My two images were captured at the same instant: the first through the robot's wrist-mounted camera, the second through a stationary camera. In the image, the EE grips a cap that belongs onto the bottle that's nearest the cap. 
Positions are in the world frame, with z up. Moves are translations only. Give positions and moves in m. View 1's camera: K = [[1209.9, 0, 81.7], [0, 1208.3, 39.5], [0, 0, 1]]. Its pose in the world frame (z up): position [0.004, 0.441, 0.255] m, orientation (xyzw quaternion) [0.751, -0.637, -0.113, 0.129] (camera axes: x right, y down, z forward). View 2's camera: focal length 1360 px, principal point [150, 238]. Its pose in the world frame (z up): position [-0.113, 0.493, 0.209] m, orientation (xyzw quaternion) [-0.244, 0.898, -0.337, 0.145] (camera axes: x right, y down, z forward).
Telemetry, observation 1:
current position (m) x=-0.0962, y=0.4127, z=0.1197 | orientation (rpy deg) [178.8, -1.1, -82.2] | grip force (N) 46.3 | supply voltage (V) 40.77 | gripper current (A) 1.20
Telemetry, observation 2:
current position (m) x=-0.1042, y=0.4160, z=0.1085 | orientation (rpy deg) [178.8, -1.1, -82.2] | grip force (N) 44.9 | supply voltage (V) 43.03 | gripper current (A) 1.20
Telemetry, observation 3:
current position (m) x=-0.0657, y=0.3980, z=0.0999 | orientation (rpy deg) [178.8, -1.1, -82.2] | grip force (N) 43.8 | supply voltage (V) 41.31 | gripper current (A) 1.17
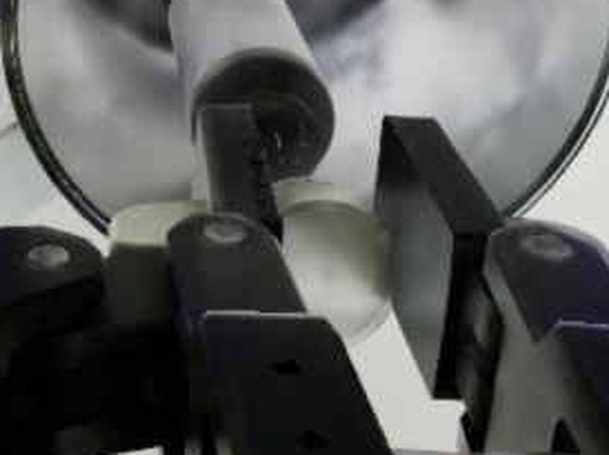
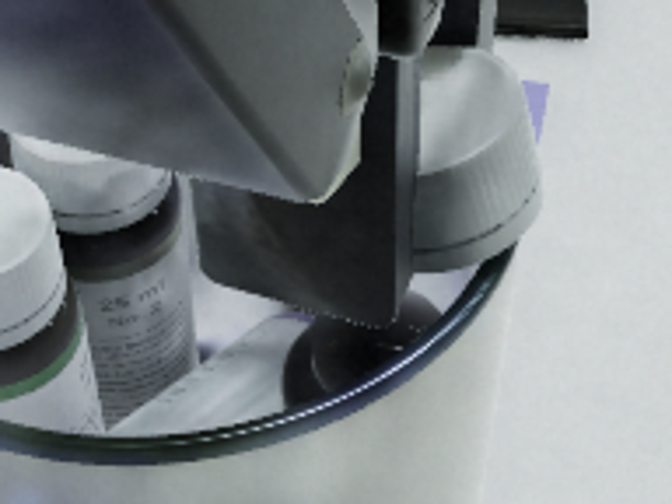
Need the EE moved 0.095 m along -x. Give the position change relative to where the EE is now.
x=-0.0950, y=0.0000, z=0.0000
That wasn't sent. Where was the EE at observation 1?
x=-0.0962, y=0.4127, z=0.1197
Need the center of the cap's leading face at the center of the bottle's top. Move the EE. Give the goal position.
x=-0.0605, y=0.4008, z=0.0776
